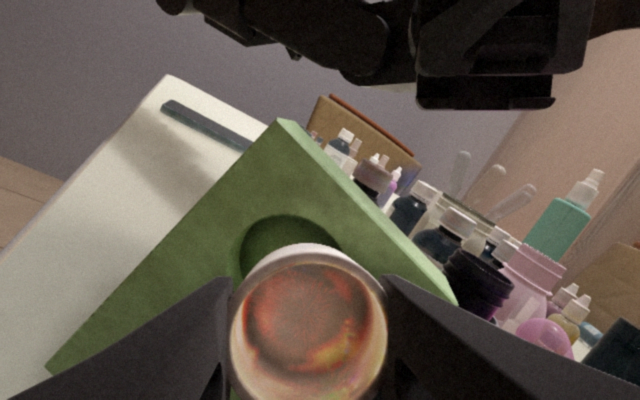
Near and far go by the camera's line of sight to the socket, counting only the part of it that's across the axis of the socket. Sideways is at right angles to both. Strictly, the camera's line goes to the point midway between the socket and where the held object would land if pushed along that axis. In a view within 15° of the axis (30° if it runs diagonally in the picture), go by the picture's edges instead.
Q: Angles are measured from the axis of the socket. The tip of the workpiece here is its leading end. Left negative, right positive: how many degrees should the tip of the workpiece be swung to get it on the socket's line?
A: 9°
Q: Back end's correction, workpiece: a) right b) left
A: b
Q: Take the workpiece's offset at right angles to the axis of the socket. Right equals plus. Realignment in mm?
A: -7.6 mm
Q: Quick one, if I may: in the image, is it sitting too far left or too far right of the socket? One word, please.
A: right
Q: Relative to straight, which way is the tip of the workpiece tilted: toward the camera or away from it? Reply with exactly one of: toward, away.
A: away
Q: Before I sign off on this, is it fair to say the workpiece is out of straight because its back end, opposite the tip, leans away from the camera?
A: No
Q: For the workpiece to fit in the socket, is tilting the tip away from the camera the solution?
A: No
